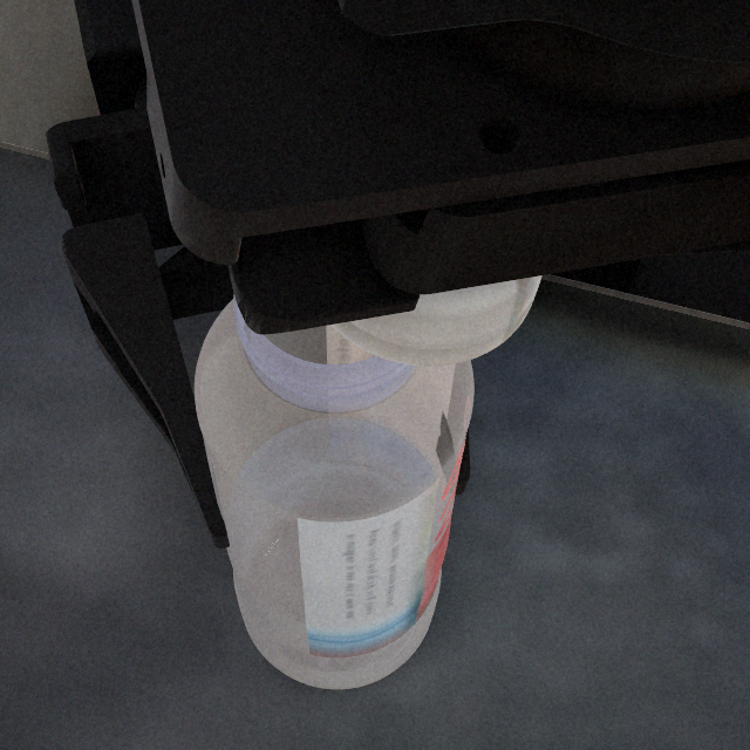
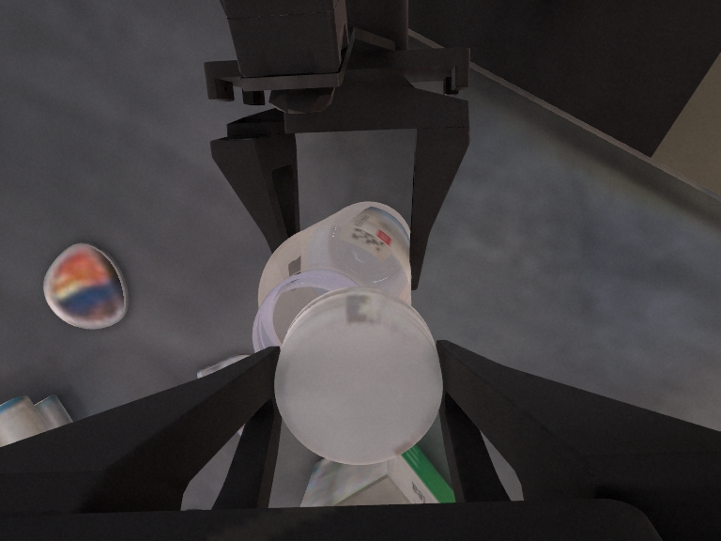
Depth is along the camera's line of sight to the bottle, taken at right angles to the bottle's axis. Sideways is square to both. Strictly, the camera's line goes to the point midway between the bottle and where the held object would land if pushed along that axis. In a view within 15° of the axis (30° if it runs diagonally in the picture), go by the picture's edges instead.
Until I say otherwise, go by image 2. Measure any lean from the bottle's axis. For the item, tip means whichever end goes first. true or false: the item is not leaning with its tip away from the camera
false
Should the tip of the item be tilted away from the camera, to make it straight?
No
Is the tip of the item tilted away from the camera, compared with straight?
Yes
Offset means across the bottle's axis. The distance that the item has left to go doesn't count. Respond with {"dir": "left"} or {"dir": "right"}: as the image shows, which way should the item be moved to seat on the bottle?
{"dir": "left"}
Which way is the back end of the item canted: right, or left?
It's canted right.
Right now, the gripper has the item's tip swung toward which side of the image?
Left
